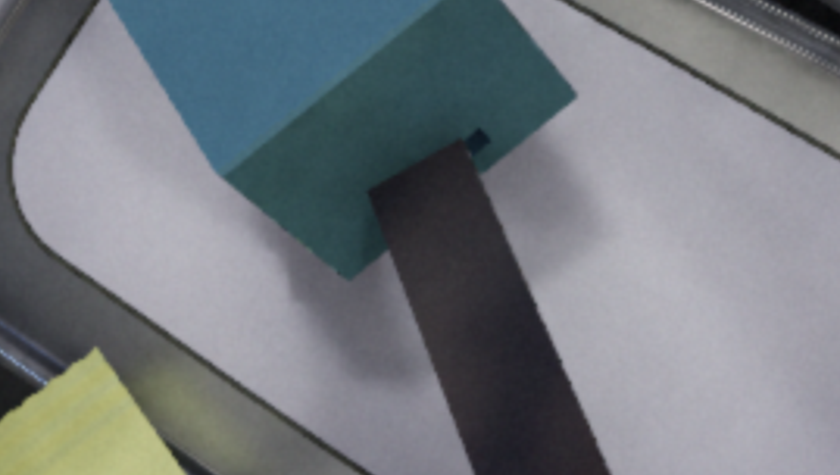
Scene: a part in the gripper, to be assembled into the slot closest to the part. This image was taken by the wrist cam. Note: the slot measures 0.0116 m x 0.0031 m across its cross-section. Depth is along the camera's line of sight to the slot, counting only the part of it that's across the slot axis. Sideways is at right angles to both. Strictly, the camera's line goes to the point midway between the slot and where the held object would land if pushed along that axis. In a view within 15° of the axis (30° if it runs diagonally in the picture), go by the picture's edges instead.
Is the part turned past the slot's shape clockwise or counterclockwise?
clockwise
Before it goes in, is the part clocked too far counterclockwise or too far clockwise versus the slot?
clockwise
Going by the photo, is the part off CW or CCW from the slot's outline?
It's off 7° CW.
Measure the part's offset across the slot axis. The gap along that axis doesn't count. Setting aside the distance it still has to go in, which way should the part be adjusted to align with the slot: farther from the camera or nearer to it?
Farther
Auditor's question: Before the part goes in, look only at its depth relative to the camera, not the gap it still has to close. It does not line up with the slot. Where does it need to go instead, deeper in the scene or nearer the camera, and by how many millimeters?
Deeper in the scene, 3 mm
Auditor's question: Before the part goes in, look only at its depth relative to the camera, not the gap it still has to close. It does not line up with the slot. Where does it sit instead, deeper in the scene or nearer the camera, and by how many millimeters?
Nearer the camera, 3 mm
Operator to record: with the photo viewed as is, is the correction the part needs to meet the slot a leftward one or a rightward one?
Rightward
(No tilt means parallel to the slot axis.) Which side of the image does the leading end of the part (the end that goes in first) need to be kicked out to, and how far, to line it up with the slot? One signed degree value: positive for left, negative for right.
10°
